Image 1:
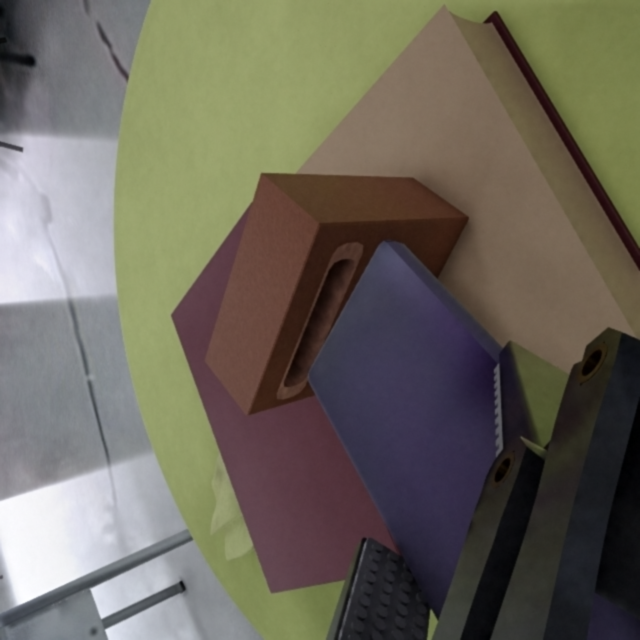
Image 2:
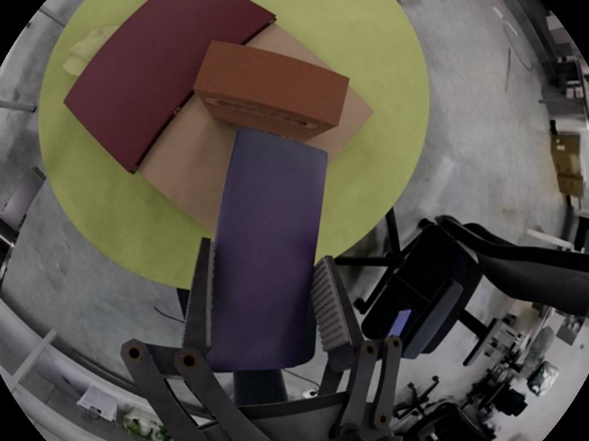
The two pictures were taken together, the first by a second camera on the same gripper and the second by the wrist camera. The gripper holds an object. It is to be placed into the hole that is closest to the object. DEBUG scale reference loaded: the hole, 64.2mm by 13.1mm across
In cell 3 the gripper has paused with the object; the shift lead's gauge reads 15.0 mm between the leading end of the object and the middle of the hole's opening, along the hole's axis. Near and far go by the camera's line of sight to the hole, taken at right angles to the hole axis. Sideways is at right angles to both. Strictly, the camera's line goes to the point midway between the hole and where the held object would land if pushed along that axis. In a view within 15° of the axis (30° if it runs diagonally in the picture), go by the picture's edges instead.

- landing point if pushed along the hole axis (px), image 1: (326, 287)
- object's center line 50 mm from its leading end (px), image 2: (272, 214)
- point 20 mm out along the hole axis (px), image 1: (348, 359)
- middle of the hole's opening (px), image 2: (261, 112)
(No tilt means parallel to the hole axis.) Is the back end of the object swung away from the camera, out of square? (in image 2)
No
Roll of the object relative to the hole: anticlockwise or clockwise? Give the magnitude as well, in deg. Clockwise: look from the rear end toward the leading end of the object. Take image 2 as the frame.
clockwise, 9°
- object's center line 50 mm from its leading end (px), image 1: (419, 407)
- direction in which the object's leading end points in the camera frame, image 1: [-0.37, -0.59, 0.72]
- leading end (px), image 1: (351, 311)
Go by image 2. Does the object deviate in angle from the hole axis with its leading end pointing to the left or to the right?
left
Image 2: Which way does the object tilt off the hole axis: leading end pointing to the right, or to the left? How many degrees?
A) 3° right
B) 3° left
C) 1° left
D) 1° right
B
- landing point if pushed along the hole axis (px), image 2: (290, 118)
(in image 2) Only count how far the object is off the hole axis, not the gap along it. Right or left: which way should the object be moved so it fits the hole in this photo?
left
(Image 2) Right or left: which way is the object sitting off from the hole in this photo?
right
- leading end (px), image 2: (285, 139)
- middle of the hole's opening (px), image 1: (317, 327)
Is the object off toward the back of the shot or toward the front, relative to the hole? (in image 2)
Toward the front
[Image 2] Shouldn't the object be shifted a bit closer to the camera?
No
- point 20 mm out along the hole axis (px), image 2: (253, 140)
